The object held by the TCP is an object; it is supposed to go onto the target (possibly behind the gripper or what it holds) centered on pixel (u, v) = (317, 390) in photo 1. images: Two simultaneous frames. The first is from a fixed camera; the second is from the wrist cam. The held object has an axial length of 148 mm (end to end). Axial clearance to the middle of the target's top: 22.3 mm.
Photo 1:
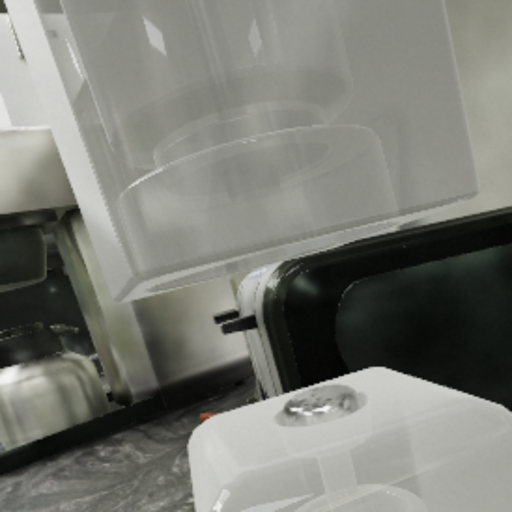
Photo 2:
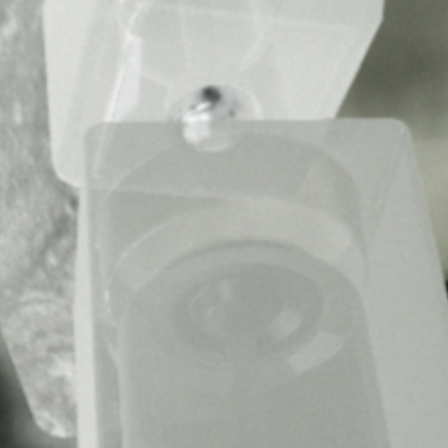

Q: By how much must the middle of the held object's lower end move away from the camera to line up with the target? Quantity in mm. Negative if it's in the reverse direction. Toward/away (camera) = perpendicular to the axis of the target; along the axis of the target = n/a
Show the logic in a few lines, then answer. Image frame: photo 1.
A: Photo 1: leading end at (274, 258), target at (317, 390)
Photo 2: leading end at (226, 227), target at (214, 133)
Let g be the gap along the axis, d the offset away from photo 1's camera, and s the offset to the right in photo 1
s ≈ -1.6 mm
In photo 1 it looks 22.0 mm out along the axis: 0.97 g + 0.25 d = 22.0
In photo 2 it looks 14.6 mm out along the axis: 0.73 g - 0.56 d + 0.39 s = 14.6
Solving: g = 22.2 mm, d = 1.8 mm
So: -1.8
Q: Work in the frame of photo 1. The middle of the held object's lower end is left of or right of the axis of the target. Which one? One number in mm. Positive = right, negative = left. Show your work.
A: Leading end at (274, 258), target at (317, 390)
Gap along the axis ≈ 22.3 mm
Pushed straight on, it lands at (307, 390)
Its miss has a component of 9.4 px left
Scale that way ≈ 6.02 px/mm
Offset = 9.4 / 6.02 = 1.6 mm
So: -1.6
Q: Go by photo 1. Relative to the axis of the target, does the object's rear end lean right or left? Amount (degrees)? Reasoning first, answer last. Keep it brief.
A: Leading end at (274, 258)
30 mm back along its center line: (215, 54)
If it were straight, that would be at (222, 51)
The difference has a component of 7.0 px left
At about 6.91 px/mm, that's 7.0 / 6.91 = 1.0 mm
Its rear end leans asin(1.0 / 30) = 2° that way, so its leading end points right
So: left, 2°
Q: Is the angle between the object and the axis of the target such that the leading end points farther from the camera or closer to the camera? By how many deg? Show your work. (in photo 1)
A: Leading end at (274, 258)
30 mm back along its center line: (215, 54)
If it were straight, that would be at (222, 51)
The difference has a component of 1.2 px farther from the camera
At about 3.17 px/mm, that's 1.2 / 3.17 = 0.4 mm
Its rear end leans asin(0.4 / 30) = 1° that way, so its leading end points closer to the camera
So: closer, 1°
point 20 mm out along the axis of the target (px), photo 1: (287, 270)
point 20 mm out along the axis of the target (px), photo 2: (228, 225)
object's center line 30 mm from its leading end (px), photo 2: (245, 383)
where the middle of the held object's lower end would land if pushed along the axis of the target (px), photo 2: (211, 124)
